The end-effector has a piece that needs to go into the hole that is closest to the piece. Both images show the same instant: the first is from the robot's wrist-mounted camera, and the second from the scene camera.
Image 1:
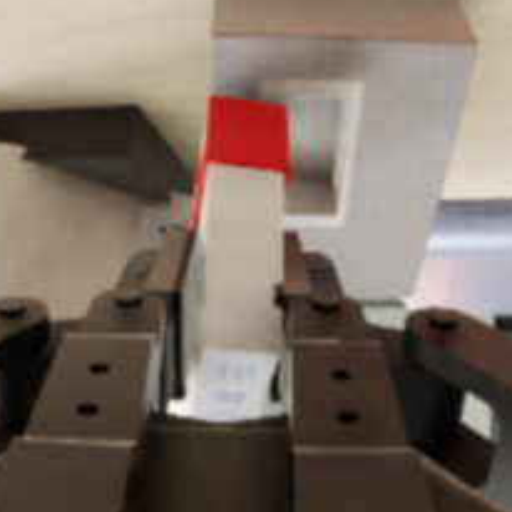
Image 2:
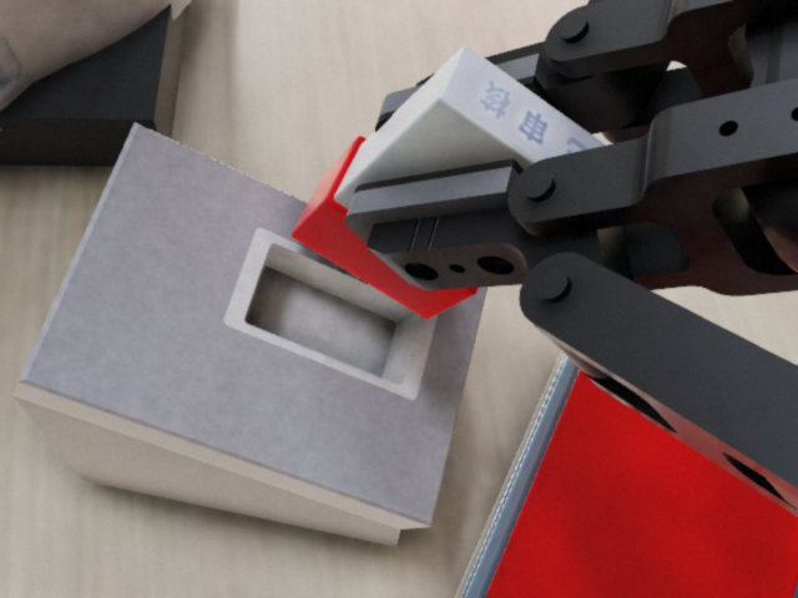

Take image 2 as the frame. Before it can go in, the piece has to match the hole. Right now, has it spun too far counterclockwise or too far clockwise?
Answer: clockwise
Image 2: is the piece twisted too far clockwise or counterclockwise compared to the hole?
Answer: clockwise
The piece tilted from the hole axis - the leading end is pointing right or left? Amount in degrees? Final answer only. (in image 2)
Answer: 1° right
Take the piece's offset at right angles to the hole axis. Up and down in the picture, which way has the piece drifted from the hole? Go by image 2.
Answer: Up
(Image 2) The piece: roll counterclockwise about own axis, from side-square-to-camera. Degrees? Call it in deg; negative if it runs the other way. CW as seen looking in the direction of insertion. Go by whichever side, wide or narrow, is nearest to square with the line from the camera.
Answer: 23
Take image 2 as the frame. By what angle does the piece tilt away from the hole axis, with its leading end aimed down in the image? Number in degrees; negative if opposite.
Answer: 1
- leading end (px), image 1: (236, 160)
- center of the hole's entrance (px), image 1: (305, 159)
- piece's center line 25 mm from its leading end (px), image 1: (234, 237)
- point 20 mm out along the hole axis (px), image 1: (310, 216)
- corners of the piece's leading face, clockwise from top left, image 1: (209, 93), (288, 104), (259, 218), (191, 210)
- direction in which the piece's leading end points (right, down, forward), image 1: [0.01, -0.68, 0.73]
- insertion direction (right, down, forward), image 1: [0.00, -0.67, 0.74]
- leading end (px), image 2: (375, 248)
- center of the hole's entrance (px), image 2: (337, 315)
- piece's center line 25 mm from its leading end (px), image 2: (424, 209)
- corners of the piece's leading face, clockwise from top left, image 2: (322, 174), (454, 259), (428, 321), (289, 236)
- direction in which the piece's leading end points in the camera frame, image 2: [-0.43, 0.27, 0.86]
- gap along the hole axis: 4 mm
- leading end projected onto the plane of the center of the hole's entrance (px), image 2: (368, 253)
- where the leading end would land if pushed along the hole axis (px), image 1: (236, 149)
